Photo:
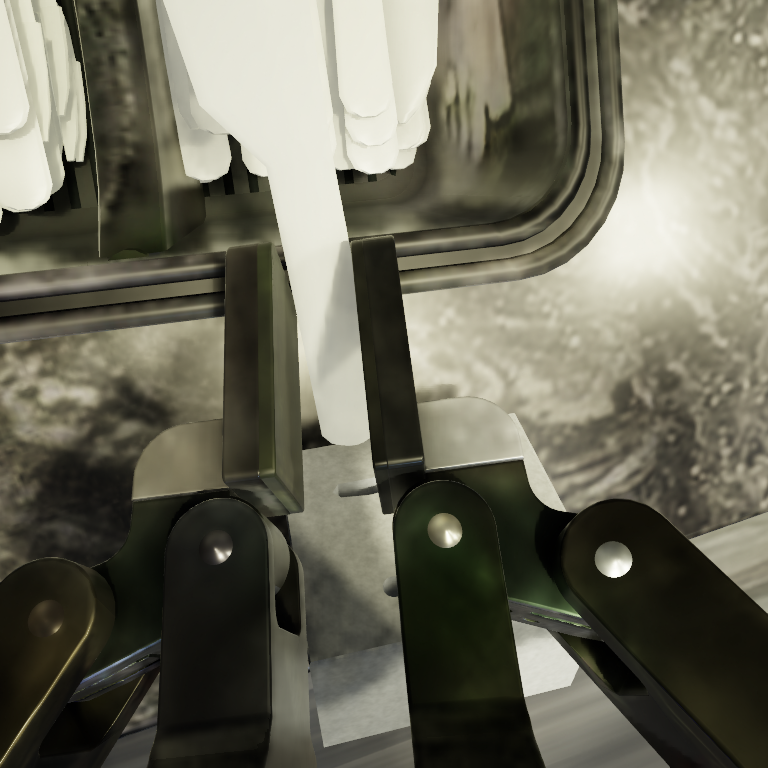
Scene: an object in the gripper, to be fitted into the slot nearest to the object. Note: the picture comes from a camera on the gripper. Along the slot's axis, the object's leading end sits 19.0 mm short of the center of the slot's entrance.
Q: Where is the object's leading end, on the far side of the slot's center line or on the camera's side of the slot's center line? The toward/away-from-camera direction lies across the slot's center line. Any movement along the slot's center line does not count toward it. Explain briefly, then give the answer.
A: Leading end at x=356, y=441, slot at x=367, y=486
Gap along the axis ≈ 19.0 mm
Pushed straight in, it lands at x=359, y=496
Its miss has a component of 8.9 px towards the camera
Scale that way ≈ 3.42 px/mm
Offset = 8.9 / 3.42 = 2.6 mm
=> camera's side

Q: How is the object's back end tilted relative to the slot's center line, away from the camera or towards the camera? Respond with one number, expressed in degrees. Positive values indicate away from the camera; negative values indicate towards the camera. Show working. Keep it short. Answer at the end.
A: If it were straight, the object would be seen about 42° from end-on
It's seen about 34° from end-on
Its back end leans 42 - 34 = 8° towards the camera, so its leading end points away from the camera
=> -8
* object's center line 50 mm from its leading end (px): x=313, y=265
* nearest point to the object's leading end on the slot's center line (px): x=365, y=432
